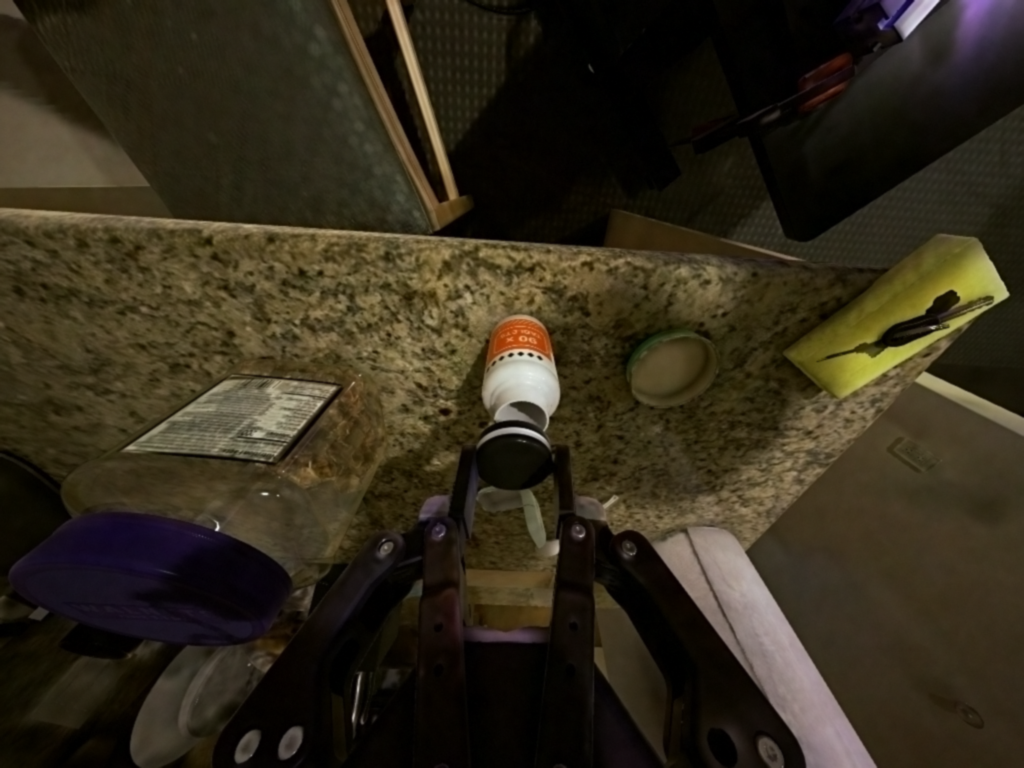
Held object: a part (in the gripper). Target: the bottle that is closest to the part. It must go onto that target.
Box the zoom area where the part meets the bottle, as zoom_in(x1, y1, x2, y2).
zoom_in(450, 380, 570, 500)
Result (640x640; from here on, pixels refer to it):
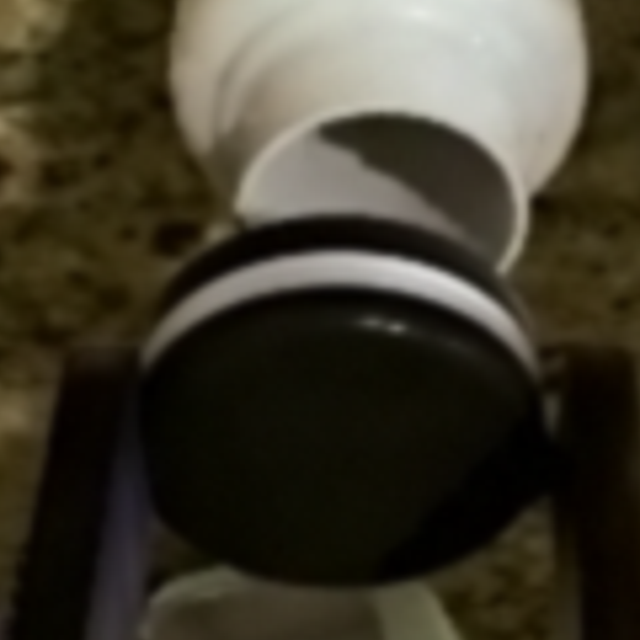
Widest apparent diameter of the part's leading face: 394 px
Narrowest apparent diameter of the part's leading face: 273 px
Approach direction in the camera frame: [0.01, -0.56, 0.83]
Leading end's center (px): [338, 357]

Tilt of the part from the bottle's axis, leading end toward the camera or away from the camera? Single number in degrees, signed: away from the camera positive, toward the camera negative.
-0.9

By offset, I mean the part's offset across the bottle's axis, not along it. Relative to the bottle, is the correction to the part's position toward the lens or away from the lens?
Toward the lens
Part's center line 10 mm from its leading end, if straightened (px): [337, 434]
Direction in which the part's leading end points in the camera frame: [0.00, -0.58, 0.82]
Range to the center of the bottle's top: 17.3 cm
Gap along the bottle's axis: 15.2 mm
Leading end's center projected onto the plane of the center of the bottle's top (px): [339, 255]
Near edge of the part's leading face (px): [335, 210]
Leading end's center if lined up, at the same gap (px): [384, 320]
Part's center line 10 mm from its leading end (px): [338, 435]

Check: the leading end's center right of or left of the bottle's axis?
Left

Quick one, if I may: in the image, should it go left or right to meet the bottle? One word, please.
right
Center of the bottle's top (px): [381, 219]
